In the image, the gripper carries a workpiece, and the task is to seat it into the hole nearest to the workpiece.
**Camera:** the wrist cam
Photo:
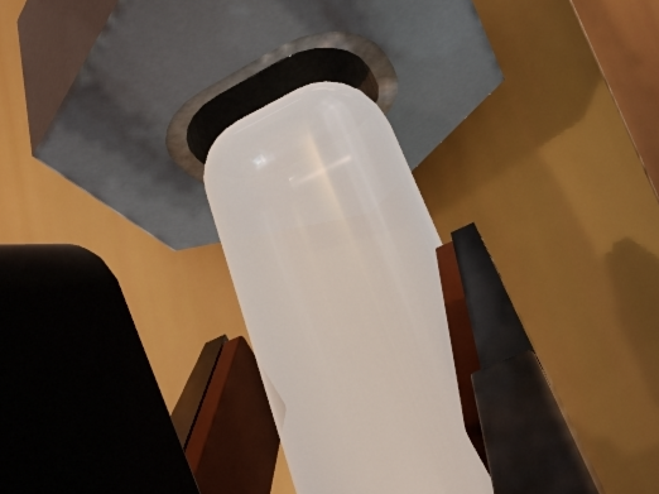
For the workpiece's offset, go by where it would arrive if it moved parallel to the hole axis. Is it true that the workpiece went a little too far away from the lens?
No
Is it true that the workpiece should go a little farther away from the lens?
Yes
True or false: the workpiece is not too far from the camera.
True
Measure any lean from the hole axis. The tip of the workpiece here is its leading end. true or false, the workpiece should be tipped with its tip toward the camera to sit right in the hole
false
